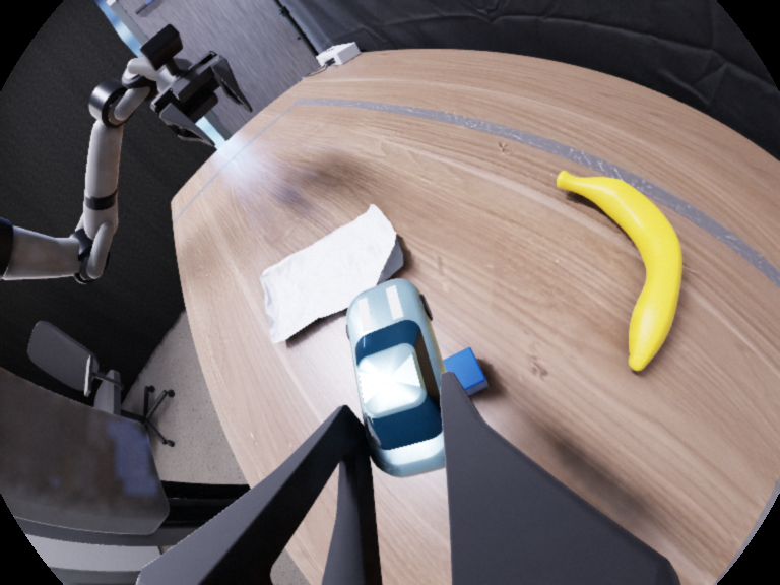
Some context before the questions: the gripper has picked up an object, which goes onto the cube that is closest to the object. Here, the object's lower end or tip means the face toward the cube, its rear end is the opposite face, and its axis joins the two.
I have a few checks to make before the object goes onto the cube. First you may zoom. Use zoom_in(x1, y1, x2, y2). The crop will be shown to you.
zoom_in(270, 290, 530, 550)
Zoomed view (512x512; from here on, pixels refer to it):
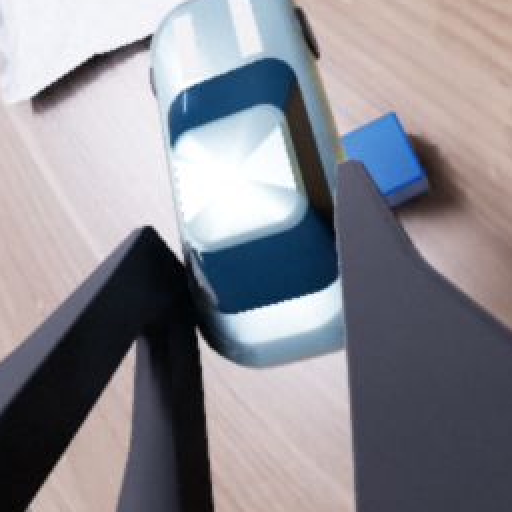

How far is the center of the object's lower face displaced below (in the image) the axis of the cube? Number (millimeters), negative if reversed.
21.0

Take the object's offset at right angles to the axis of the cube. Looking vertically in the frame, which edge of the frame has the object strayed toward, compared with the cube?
The bottom edge

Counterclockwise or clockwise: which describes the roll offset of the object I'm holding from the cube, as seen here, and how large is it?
Clockwise, 7°.

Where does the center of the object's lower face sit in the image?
[267, 168]

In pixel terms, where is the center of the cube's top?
[375, 158]

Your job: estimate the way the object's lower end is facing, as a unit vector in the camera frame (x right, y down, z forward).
[0.37, 0.49, 0.79]

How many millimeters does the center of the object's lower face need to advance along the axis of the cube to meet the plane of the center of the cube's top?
88.0 mm

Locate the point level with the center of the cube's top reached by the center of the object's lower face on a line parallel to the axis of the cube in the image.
[354, 223]

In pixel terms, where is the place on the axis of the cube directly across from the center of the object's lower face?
[304, 59]
